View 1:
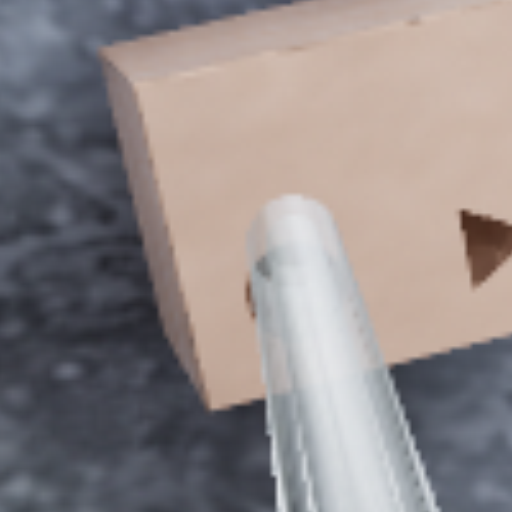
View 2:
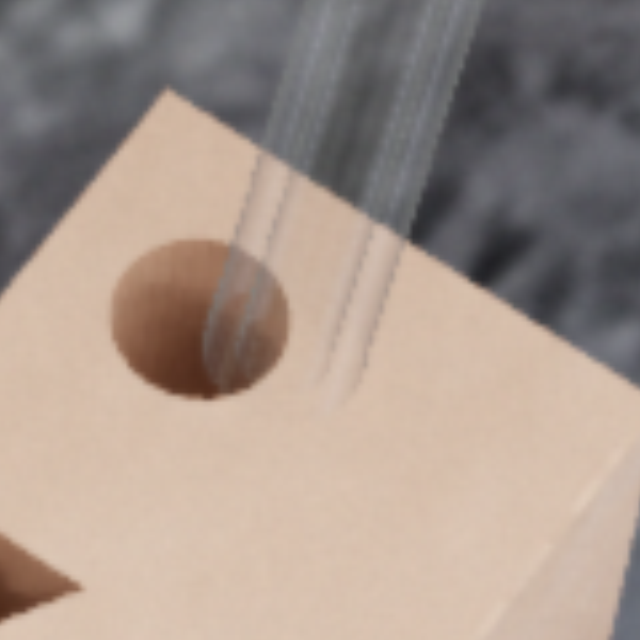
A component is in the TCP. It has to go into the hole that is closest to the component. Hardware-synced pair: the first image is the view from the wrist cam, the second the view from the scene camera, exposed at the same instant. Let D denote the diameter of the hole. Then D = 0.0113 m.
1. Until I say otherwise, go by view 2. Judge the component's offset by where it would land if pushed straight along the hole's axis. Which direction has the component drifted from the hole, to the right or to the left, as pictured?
It has drifted to the right.
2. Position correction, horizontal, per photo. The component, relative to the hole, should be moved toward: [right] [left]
Left
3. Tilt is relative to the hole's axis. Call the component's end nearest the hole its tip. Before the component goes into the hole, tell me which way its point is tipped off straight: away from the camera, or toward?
Toward
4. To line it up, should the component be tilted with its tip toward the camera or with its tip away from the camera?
Tilt it 6° with its tip away from the camera.
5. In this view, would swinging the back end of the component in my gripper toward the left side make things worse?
No
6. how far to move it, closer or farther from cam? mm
farther, 3.1 mm
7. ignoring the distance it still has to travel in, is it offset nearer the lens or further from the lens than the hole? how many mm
nearer the lens, 3.1 mm
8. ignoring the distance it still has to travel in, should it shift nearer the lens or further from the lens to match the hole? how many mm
further from the lens, 3.1 mm
